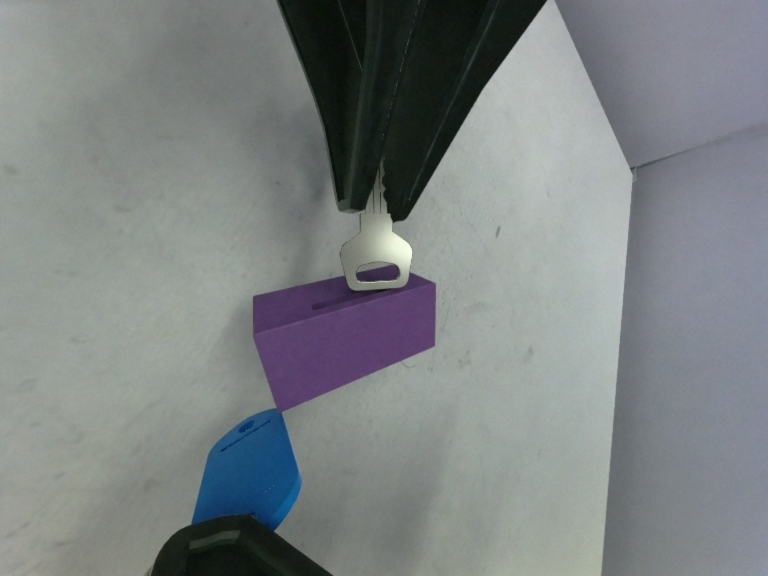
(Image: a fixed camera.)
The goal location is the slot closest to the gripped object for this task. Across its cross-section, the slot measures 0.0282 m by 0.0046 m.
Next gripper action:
Swing the gripped object's tail end 3.8° left and 12.9° to the near side, pivoting on its leading end. Roll it 12.3° counterclockwise, as seen from its tail end. Move the gripped object 9.1 mm left and 1.0 mm to the near side. Then push it straight in.

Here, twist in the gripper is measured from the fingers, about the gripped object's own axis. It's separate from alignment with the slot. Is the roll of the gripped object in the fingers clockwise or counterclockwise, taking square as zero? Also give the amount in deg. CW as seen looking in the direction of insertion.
Clockwise, 15.3°
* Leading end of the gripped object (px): (378, 289)
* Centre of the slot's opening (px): (352, 296)
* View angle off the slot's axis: 66.7°
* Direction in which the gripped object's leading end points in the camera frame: [0.03, 0.99, 0.15]
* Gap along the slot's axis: 1.3 mm
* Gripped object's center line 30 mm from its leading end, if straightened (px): (370, 197)
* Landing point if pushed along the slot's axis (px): (378, 292)
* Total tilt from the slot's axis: 13.5°
